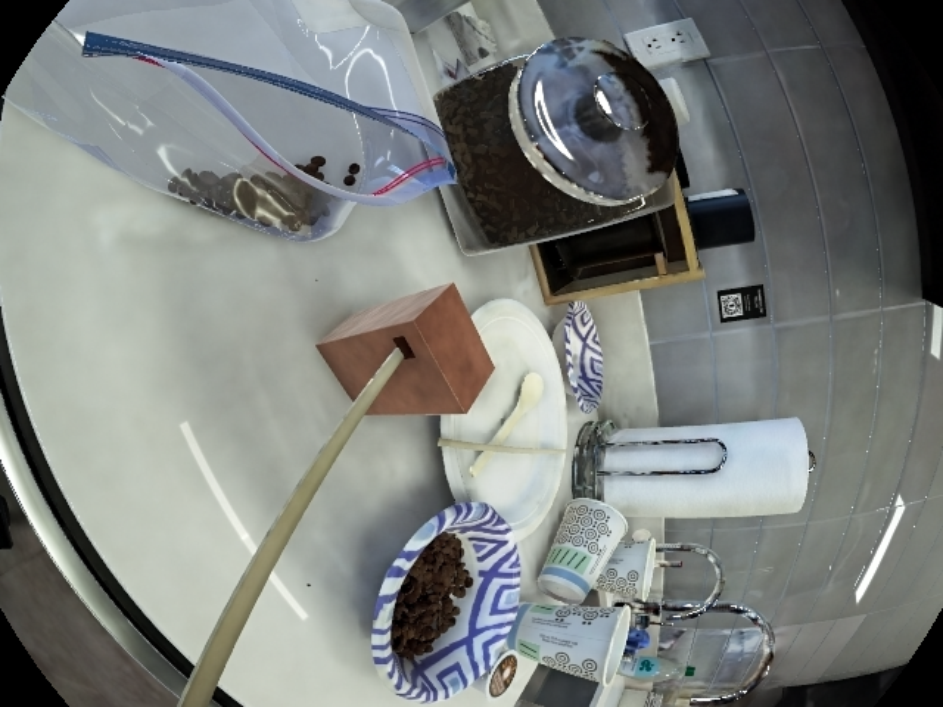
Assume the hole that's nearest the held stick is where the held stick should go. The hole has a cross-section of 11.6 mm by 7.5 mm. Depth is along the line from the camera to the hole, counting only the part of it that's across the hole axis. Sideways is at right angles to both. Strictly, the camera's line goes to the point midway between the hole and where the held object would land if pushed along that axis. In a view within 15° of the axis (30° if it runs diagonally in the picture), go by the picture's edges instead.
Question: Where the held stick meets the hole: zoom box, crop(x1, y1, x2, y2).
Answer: crop(310, 260, 460, 410)
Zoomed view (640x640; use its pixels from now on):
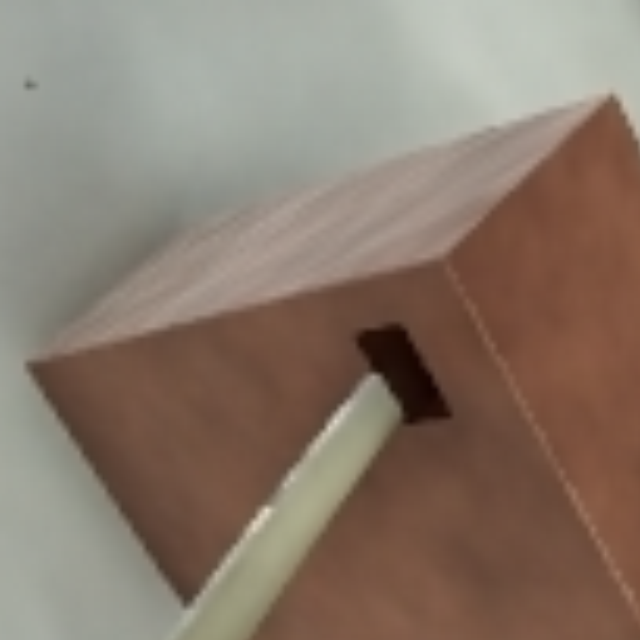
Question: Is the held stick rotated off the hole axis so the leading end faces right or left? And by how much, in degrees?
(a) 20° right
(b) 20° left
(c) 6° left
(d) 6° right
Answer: c
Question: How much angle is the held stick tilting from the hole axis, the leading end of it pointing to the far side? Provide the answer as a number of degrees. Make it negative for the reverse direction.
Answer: +19
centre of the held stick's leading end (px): [384, 396]
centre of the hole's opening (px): [403, 375]
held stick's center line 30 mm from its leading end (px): [284, 558]
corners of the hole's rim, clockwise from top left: [351, 333], [401, 322], [455, 417], [404, 425]
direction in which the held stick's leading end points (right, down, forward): [0.13, -0.46, 0.88]
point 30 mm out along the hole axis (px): [229, 562]
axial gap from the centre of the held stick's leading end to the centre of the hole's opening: 3.2 mm
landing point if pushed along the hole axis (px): [401, 378]
